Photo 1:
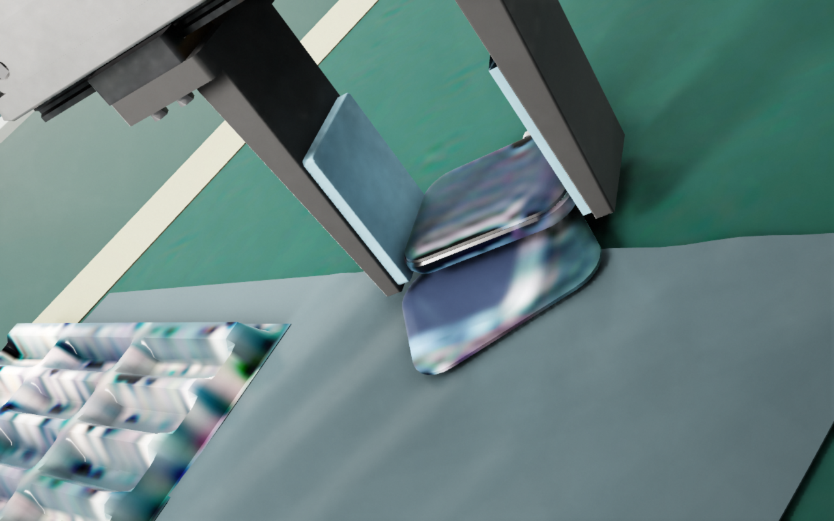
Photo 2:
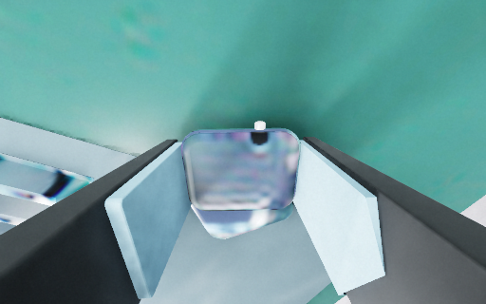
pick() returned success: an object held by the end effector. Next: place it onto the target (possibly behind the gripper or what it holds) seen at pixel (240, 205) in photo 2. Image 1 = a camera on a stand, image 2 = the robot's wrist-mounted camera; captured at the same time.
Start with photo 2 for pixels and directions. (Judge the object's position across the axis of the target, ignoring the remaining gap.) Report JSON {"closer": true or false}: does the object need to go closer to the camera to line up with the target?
{"closer": false}
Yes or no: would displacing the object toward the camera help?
No
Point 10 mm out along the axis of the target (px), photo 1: (467, 243)
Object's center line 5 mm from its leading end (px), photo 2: (241, 171)
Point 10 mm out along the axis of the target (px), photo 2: (240, 221)
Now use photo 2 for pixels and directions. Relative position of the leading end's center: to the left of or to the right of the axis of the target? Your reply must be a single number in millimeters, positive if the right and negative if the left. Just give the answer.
+0.5
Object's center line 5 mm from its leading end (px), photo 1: (491, 187)
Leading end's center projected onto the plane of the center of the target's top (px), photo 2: (241, 163)
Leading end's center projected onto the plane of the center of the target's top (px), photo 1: (507, 209)
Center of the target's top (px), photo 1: (491, 275)
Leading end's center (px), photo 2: (241, 166)
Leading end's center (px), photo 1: (503, 203)
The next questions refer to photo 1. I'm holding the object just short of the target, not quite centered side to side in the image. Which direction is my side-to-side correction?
Leftward.
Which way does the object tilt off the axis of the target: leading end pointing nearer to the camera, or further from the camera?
Nearer
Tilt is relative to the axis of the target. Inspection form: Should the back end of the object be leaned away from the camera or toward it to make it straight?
The back end should be leaned 1.8° toward the camera.
